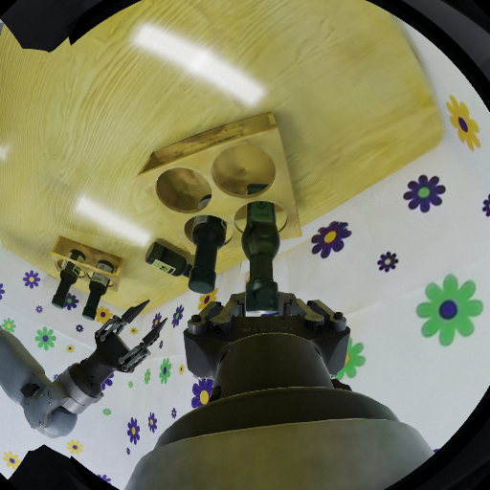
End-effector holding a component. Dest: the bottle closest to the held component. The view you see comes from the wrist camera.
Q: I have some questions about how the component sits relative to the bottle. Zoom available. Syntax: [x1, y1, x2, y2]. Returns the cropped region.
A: [210, 230, 310, 330]
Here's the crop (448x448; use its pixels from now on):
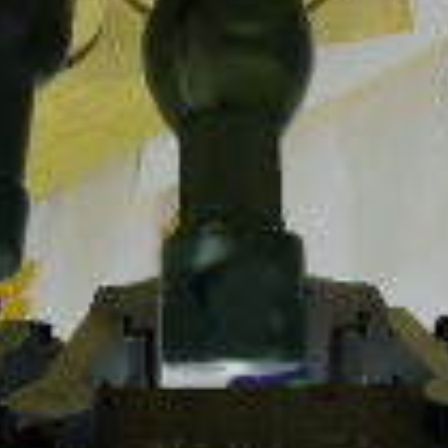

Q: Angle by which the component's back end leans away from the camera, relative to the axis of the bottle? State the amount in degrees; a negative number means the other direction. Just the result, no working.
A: 15

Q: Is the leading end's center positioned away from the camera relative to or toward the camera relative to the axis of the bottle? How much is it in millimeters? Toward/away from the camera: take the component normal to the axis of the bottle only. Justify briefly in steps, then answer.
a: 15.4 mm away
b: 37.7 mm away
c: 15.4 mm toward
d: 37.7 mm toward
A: Leading end at x=232, y=238, bottle at x=233, y=230
Gap along the axis ≈ 10.8 mm
Pushed straight on, it lands at x=231, y=196
Its miss has a component of 33.9 px toward the camera
Scale that way ≈ 2.2 px/mm
Offset = 33.9 / 2.2 = 15.4 mm
Answer: c

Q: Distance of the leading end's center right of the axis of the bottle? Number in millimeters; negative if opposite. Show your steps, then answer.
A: Leading end at x=232, y=238, bottle at x=233, y=230
Gap along the axis ≈ 10.8 mm
Pushed straight on, it lands at x=231, y=196
Its miss has a component of 0.9 px left
Scale that way ≈ 4.33 px/mm
Offset = 0.9 / 4.33 = 0.2 mm
Answer: -0.2

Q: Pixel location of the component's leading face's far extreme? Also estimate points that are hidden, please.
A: x=233, y=254

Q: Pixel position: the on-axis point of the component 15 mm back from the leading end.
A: x=233, y=306

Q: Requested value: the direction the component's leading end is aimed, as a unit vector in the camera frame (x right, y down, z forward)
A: [0.01, -0.92, 0.40]

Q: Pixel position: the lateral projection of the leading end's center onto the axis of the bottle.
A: x=234, y=271
